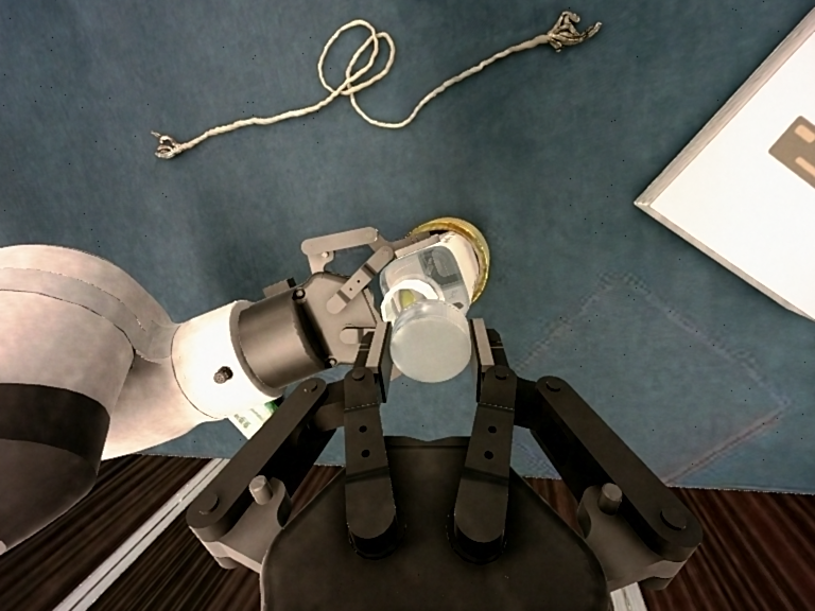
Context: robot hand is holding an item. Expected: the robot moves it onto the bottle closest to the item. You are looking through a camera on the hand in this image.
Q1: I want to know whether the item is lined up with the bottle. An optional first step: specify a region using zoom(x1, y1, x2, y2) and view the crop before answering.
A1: zoom(330, 230, 520, 420)
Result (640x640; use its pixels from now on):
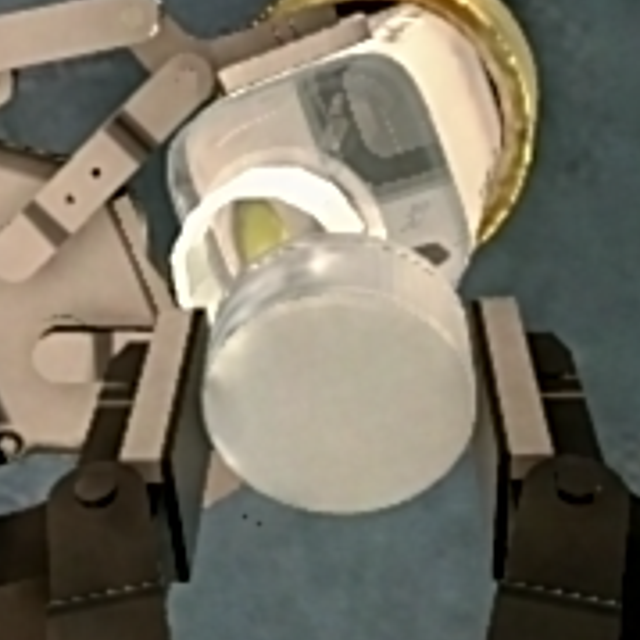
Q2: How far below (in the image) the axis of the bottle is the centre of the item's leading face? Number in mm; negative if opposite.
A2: 0
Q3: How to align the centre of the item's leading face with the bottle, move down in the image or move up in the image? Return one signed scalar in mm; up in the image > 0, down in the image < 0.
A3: 0
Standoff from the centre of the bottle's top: 26 mm
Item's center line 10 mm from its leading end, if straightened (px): x=326, y=368
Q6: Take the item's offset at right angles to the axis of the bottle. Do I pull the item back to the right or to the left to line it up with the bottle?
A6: left
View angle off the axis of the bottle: 25 degrees
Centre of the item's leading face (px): x=339, y=343
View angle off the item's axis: 33 degrees
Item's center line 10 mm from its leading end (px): x=338, y=379
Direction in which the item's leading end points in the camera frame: [0.08, -0.47, 0.88]
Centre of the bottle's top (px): x=262, y=277
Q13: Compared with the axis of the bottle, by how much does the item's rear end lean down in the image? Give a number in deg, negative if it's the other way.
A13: 10
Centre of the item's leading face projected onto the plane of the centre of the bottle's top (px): x=367, y=288
